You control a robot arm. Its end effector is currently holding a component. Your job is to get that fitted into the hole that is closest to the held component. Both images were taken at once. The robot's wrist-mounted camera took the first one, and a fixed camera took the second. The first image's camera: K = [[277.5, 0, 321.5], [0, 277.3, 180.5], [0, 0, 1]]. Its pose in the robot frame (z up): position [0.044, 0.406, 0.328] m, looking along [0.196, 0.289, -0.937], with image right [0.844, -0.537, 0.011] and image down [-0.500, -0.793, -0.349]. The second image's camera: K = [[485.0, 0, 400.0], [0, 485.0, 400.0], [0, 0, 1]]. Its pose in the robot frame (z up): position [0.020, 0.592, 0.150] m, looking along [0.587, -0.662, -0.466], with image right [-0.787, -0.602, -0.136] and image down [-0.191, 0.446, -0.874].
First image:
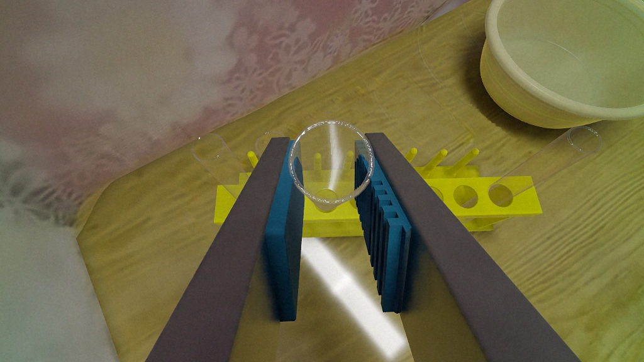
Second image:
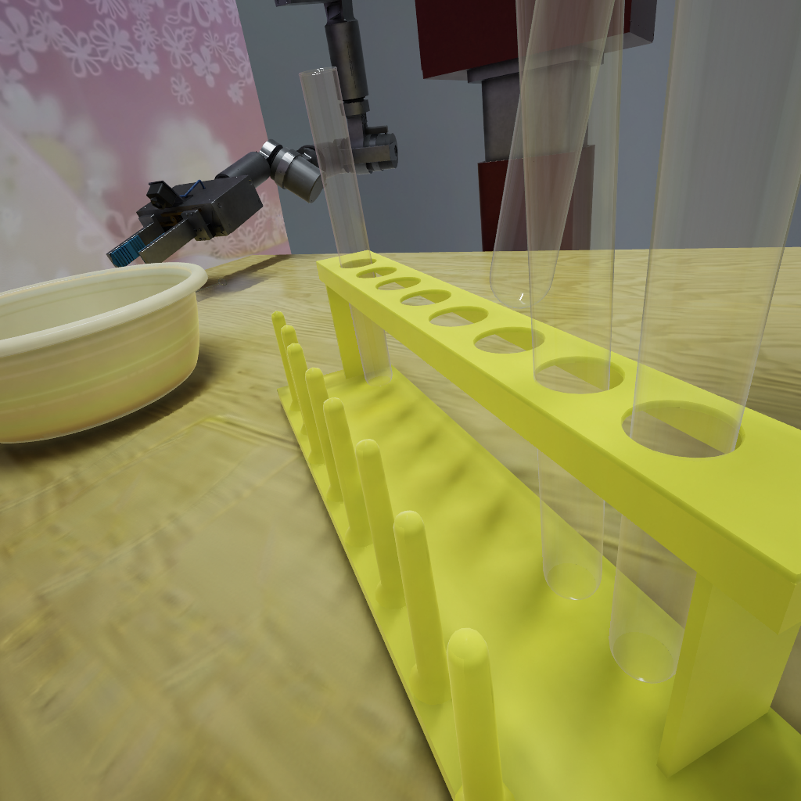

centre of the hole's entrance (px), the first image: (326, 200)
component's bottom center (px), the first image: (325, 200)
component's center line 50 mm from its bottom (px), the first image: (326, 196)
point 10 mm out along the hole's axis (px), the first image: (326, 197)
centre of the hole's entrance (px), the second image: (508, 339)
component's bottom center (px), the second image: (514, 307)
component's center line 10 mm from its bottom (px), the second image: (521, 274)
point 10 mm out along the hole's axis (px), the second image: (507, 308)
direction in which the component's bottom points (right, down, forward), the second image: [-0.10, 0.91, 0.41]
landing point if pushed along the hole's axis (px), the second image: (515, 338)
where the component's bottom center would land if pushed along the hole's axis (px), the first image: (325, 203)
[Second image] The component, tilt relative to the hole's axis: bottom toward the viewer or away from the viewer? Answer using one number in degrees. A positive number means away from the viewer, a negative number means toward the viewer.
-6
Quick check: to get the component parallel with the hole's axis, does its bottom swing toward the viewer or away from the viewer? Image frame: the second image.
away
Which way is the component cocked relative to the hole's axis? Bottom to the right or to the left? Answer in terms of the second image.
left
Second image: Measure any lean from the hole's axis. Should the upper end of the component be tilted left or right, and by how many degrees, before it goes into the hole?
Left, 12 degrees
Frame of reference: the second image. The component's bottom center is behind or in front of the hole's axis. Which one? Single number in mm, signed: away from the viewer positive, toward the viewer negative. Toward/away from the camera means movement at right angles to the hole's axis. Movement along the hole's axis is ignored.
1
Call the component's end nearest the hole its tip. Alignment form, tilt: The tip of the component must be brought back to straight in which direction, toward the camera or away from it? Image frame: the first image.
The tip must be brought back 14° toward the camera.
